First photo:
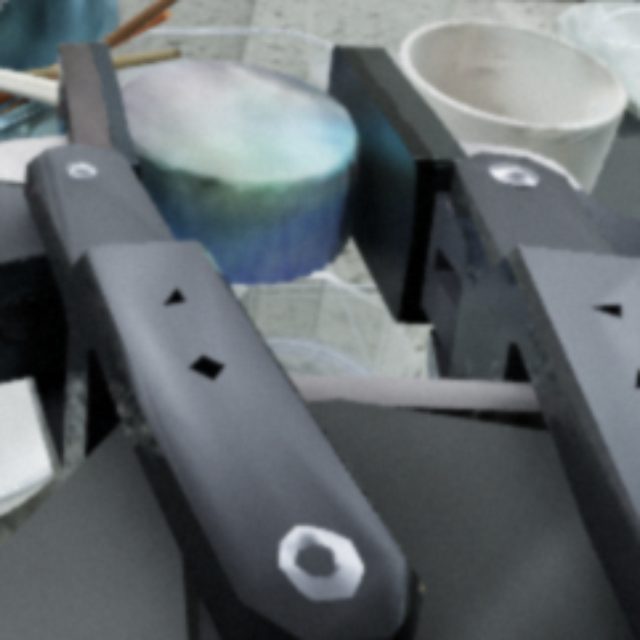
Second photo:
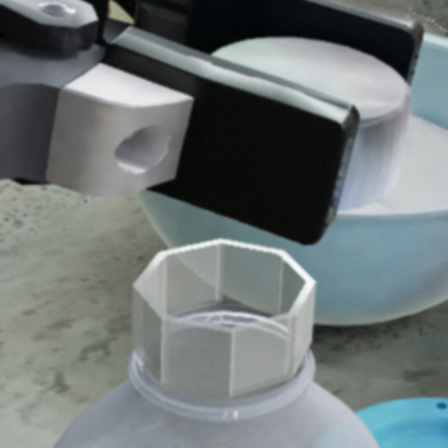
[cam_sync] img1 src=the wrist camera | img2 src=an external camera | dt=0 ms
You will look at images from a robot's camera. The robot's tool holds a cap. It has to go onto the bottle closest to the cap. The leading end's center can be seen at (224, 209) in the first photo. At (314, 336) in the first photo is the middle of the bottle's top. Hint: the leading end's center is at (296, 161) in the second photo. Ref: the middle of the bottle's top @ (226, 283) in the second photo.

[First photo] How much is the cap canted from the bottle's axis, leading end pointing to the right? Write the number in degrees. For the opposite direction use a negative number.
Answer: 1
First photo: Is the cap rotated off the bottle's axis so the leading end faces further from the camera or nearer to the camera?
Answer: Nearer
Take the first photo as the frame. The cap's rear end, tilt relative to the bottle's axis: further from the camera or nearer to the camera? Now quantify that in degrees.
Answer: Further, 3 degrees
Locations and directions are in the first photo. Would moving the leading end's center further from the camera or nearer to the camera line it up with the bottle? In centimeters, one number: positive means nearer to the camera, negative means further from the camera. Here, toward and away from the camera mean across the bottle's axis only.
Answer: 0.2
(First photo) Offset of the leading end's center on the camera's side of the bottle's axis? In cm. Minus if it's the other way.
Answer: -0.2
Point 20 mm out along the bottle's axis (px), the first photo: (334, 223)
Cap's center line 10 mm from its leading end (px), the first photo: (230, 148)
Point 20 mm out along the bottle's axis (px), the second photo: (230, 172)
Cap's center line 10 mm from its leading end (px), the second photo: (302, 106)
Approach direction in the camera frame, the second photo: [-0.13, 0.88, 0.45]
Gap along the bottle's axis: 1.7 cm
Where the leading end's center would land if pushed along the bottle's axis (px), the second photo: (290, 252)
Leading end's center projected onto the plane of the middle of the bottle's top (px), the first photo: (212, 302)
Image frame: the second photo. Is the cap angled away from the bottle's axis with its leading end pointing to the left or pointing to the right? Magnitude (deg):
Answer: Left, 3 degrees
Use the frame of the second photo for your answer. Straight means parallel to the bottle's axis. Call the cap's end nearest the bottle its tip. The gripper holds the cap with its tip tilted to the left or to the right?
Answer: The tip is tilted to the left.
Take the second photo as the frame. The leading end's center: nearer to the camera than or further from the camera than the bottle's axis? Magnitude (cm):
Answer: Further, 1.1 cm
